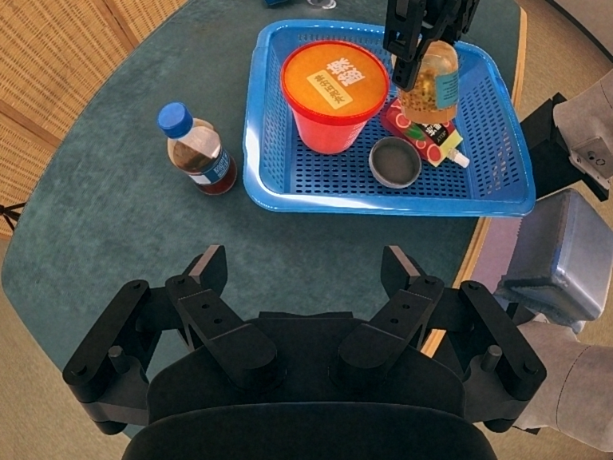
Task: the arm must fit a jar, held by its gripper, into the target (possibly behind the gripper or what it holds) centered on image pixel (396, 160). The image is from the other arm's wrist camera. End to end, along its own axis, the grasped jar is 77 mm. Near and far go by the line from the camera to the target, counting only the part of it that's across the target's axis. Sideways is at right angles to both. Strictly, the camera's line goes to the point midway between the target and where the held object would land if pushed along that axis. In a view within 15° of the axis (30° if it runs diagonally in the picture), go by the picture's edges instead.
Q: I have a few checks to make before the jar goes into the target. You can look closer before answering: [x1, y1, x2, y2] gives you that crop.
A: [300, 0, 520, 220]
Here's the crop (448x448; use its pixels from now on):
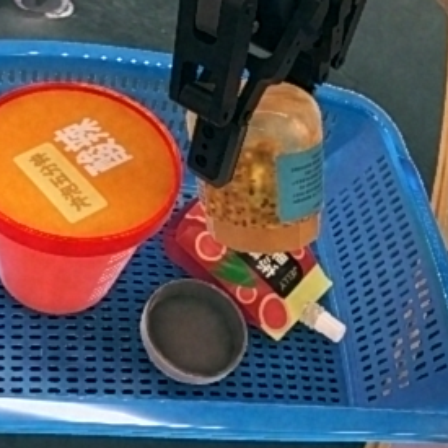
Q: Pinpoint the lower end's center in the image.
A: x=263, y=225
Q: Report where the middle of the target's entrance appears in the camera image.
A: x=197, y=326
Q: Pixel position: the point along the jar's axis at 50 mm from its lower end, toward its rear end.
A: x=256, y=139
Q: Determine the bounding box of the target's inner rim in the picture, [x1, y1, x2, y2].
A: [148, 282, 244, 374]
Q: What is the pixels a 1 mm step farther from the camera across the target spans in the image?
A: 1.3
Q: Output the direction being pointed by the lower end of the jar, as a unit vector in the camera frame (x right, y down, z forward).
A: [0.29, 0.63, 0.72]
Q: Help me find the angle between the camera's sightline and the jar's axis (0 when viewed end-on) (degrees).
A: 63°
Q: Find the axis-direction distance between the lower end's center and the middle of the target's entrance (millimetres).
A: 79.7 mm
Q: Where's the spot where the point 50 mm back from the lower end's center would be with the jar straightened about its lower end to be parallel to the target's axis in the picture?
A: x=301, y=170
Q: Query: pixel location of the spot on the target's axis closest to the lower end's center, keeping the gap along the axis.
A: x=242, y=264
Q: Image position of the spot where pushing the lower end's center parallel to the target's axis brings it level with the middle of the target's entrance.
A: x=217, y=291
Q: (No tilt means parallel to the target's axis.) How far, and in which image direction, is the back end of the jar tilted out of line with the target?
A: 32° to the left
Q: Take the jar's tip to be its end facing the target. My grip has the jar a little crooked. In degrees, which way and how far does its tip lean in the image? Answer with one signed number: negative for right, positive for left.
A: -32°
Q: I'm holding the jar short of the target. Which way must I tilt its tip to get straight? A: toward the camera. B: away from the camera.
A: B
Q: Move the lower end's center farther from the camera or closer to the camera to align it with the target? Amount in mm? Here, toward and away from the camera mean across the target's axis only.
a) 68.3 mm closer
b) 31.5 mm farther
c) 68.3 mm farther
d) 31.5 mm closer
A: d
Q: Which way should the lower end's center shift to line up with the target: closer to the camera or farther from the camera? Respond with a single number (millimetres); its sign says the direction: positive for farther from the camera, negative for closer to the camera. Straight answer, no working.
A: -31.5
